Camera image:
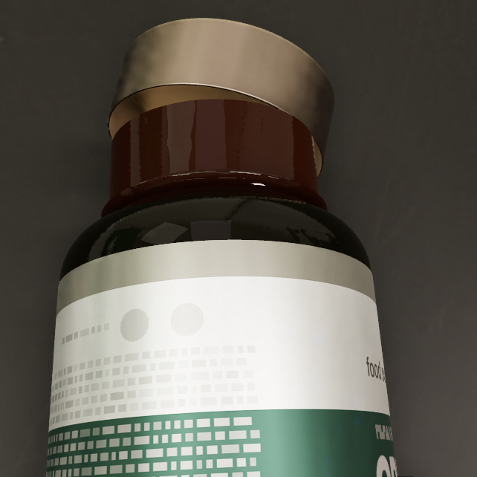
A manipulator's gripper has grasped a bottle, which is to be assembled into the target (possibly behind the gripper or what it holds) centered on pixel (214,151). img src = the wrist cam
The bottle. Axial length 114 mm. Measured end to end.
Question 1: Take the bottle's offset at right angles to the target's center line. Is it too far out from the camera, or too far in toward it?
Too far in toward the camera, 8.6 mm.

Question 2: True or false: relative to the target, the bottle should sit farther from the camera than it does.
True

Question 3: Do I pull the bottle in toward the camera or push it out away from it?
Push it out away from the camera, 8.6 mm.

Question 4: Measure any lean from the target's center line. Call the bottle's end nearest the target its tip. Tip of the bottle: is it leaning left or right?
Left.

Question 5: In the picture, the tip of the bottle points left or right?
left

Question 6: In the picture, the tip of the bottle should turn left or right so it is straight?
right

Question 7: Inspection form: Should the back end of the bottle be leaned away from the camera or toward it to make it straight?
The back end should be leaned 2° toward the camera.

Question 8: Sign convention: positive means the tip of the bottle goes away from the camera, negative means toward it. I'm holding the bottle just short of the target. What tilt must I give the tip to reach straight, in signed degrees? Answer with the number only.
2
